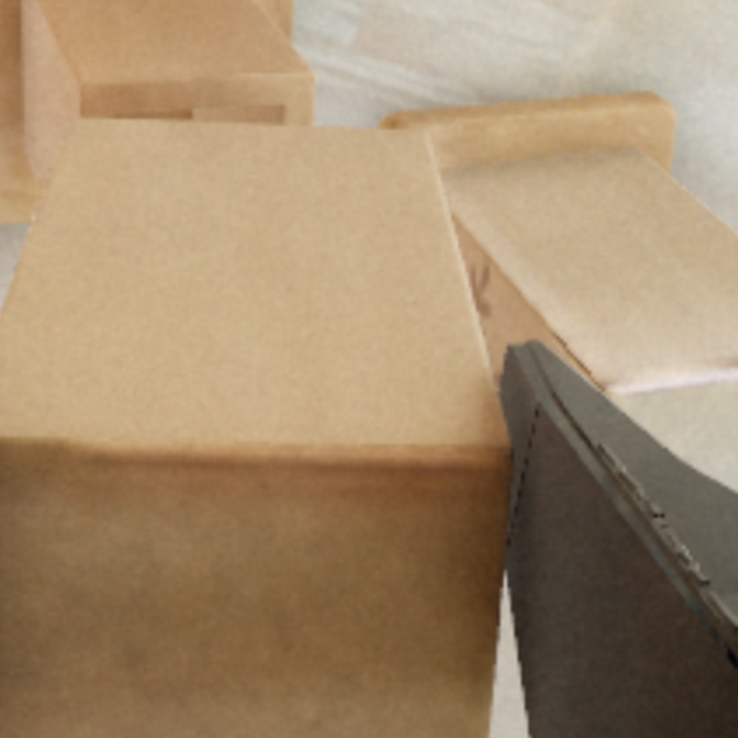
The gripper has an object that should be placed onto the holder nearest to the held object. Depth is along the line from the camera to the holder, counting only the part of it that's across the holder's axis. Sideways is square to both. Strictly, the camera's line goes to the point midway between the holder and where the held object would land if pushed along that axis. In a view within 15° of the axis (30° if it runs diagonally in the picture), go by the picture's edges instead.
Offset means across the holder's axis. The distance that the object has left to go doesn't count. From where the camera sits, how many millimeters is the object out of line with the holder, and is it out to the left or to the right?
1 mm, to the left
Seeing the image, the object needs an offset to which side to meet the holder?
The right
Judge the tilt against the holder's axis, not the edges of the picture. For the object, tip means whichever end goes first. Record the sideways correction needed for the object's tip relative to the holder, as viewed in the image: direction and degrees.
Left, 12°
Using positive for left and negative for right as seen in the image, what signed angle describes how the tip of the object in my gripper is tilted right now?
-12°
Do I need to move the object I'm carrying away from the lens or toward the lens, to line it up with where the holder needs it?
I need to move it toward the lens.
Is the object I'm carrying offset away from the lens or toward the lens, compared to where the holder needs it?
It's offset away from the lens.
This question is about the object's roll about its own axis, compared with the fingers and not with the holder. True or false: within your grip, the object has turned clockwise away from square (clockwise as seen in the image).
True
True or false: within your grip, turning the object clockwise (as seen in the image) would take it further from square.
True
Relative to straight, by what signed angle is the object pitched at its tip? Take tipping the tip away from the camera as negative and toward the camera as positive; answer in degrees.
-11°
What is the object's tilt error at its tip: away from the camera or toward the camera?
The tip is off by 11° away from the camera.
